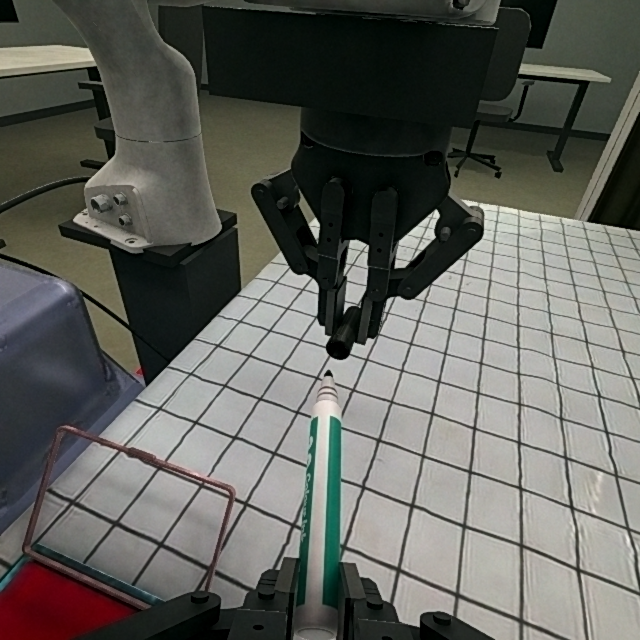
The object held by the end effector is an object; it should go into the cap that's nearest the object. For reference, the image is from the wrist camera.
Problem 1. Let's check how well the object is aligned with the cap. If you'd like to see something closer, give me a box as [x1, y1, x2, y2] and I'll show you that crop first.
[280, 300, 380, 400]
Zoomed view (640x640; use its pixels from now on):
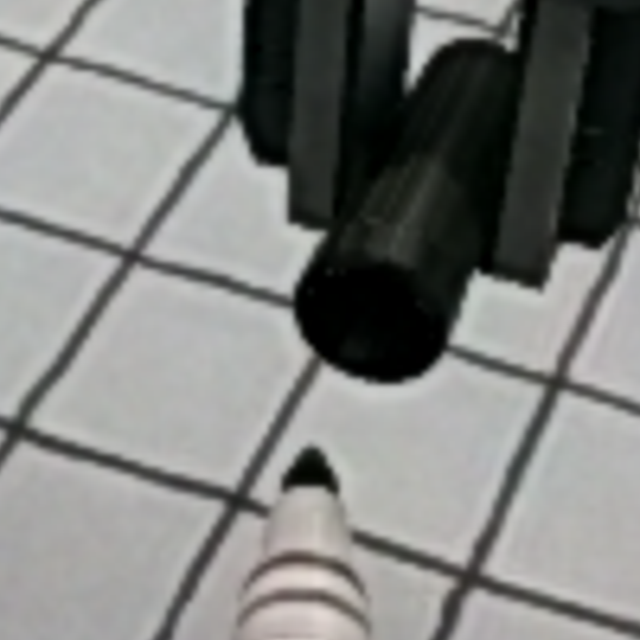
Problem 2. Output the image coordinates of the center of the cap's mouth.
[368, 322]
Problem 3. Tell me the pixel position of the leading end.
[311, 450]
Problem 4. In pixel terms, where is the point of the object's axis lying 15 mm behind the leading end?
[305, 567]
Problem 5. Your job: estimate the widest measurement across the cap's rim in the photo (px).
130
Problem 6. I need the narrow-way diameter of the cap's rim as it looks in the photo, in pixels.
97
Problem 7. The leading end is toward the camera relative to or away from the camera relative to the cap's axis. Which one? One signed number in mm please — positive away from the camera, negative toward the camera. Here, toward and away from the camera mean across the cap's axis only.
2.1
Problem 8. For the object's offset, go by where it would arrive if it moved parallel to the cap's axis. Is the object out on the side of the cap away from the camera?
Yes
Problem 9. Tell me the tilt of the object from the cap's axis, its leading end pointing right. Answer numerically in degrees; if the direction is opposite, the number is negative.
-15.7
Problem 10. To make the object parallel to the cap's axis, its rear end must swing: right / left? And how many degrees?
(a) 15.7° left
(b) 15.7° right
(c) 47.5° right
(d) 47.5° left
a
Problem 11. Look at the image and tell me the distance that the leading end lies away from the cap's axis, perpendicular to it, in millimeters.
2.1
